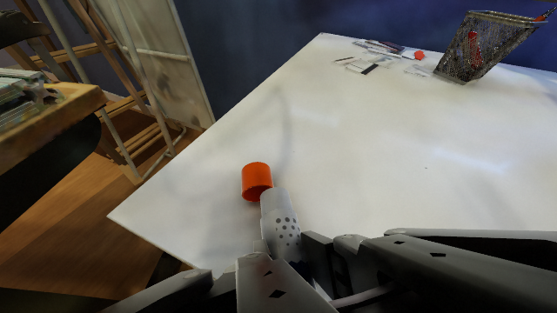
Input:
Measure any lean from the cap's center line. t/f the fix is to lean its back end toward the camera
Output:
false
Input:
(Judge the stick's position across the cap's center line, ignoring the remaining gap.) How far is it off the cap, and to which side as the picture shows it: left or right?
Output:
12.7 mm to the right
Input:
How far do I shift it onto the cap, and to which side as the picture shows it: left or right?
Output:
12.7 mm to the left
